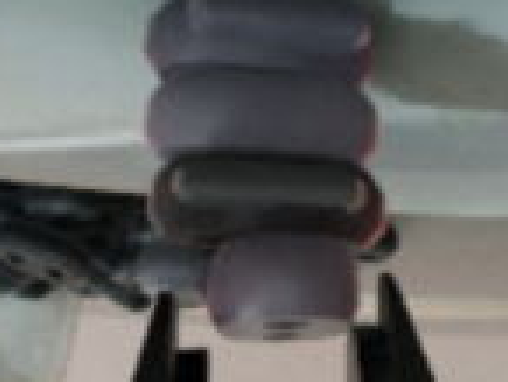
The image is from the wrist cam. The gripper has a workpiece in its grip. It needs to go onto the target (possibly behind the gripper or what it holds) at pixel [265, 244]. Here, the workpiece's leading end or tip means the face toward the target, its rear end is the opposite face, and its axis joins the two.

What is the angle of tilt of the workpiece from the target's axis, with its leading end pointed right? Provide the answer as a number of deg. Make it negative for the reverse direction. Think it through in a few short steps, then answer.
Leading end at (281, 255)
10 mm back along its center line: (284, 361)
If it were straight, that would be at (274, 361)
The difference has a component of 9.9 px right
At about 11.07 px/mm, that's 9.9 / 11.07 = 0.9 mm
Its rear end leans asin(0.9 / 10) = 5° that way, so its leading end points left
=> -5
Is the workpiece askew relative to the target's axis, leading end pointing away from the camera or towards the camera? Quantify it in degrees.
away, 2°
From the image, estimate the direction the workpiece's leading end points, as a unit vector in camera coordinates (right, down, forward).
[-0.01, -0.89, 0.46]
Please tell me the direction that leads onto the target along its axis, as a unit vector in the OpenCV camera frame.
[0.08, -0.90, 0.42]
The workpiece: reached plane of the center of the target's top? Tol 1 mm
yes
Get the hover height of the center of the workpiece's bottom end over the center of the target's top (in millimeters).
0.9 mm
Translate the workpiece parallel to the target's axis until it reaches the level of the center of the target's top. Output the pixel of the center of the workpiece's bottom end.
(282, 245)
